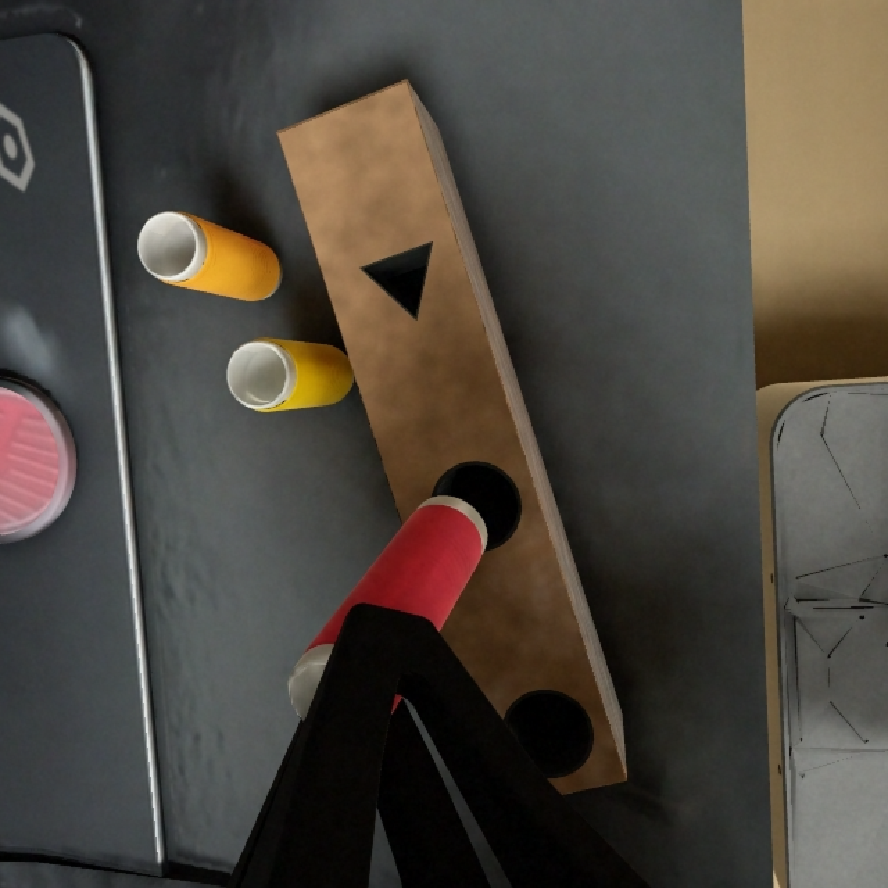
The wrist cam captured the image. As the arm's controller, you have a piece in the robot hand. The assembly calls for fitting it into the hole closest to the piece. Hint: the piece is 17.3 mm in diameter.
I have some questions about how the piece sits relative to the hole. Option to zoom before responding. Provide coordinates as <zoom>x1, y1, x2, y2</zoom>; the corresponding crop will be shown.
<zoom>320, 430, 570, 680</zoom>
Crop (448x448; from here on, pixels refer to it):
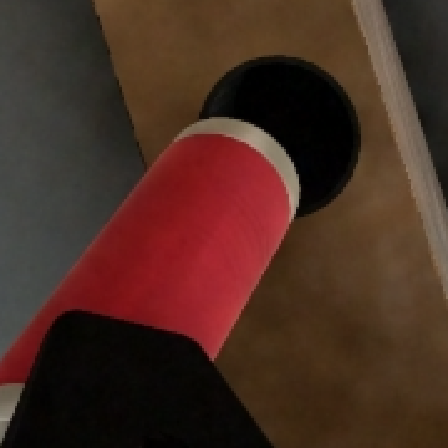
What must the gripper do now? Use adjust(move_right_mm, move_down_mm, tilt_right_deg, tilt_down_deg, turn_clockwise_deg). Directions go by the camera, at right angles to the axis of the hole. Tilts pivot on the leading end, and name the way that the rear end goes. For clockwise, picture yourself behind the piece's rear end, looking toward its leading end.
adjust(0.5, 0.3, 9, -18, 0)
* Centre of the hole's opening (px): [278, 137]
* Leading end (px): [233, 179]
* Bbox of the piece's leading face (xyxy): [167, 116, 300, 240]
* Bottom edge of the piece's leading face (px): [240, 240]
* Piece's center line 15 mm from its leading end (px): [190, 243]
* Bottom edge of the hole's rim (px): [277, 212]
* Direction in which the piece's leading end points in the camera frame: [0.32, -0.39, 0.86]
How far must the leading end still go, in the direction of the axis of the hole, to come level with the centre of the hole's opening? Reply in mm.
Unclear from nearly end-on: about 20 to 42 mm. A side view would settle it.
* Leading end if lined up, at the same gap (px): [237, 181]
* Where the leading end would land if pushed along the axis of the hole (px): [274, 135]
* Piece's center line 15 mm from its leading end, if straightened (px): [210, 203]
